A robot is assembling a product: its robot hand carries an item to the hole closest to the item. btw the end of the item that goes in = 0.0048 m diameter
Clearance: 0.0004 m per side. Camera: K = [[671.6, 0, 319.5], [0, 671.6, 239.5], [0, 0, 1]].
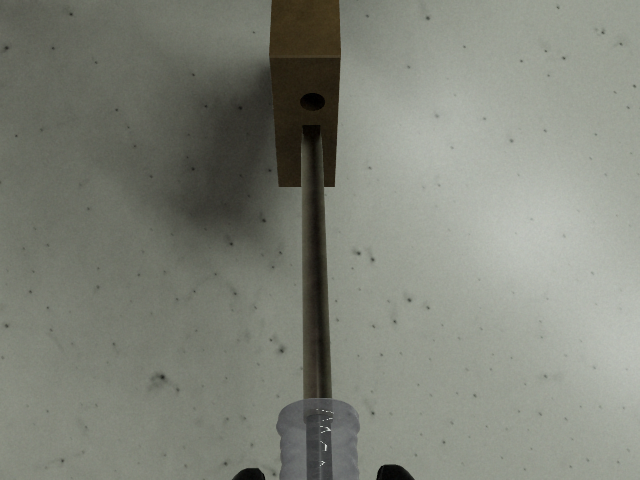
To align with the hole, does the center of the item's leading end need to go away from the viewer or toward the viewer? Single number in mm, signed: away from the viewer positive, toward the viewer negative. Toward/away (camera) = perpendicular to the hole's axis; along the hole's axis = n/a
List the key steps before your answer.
Leading end at (311, 126), hole at (312, 102)
Gap along the axis ≈ 2.3 mm
Pushed straight in, it lands at (311, 118)
Its miss has a component of 16.4 px away from the viewer
Scale that way ≈ 3.08 px/mm
Offset = 16.4 / 3.08 = 5.3 mm
Answer: -5.3

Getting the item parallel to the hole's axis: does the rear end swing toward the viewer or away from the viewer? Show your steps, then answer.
If it were straight, the item would be seen about 48° from end-on
It's seen about 41° from end-on
Its rear end leans 48 - 41 = 7° toward the viewer, so its leading end points away from the viewer
Answer: Away

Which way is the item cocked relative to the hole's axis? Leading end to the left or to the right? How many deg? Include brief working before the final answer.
Leading end at (311, 126)
50 mm back along its center line: (315, 307)
If it were straight, that would be at (311, 323)
The difference has a component of 4.1 px to the right
At about 5.38 px/mm, that's 4.1 / 5.38 = 0.8 mm
Its rear end leans asin(0.8 / 50) = 1° that way, so its leading end points to the left
Answer: 1° left

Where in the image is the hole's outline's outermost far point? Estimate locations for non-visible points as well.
(312, 110)

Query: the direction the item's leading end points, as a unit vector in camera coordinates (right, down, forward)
[-0.02, -0.77, 0.64]

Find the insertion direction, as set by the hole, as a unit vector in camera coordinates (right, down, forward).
[-0.01, -0.84, 0.54]

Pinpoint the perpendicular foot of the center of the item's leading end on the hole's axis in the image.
(312, 109)

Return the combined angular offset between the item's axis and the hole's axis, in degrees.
7
